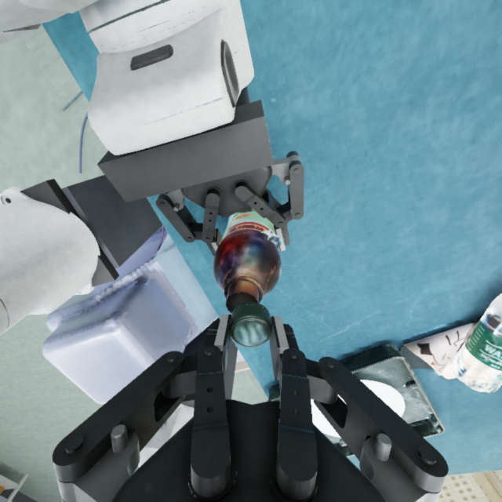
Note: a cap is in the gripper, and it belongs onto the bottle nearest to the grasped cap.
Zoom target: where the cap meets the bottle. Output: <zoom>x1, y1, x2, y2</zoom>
<zoom>200, 260, 300, 360</zoom>
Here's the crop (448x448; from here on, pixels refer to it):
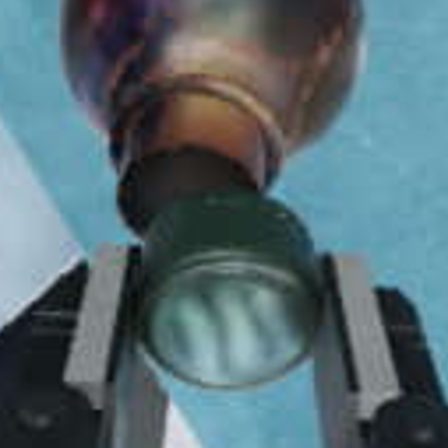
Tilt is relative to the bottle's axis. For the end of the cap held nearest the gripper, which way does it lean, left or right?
right
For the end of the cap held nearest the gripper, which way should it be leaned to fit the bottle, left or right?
left
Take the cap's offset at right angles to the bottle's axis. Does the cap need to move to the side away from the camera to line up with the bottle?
No
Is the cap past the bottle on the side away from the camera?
Yes
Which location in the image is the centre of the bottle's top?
x=188, y=201
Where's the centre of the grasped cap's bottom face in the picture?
x=228, y=257
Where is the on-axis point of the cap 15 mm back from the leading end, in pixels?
x=228, y=325
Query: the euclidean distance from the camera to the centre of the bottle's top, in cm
19.3 cm
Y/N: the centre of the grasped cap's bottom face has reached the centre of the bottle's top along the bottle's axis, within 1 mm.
no
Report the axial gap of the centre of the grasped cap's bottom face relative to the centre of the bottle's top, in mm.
11.1 mm
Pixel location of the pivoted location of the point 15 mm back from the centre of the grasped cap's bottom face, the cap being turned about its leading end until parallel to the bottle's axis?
x=223, y=326
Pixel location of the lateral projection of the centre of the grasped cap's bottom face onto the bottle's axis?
x=182, y=245
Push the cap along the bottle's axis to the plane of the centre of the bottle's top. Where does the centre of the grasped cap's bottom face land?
x=232, y=213
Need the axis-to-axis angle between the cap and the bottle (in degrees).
3°
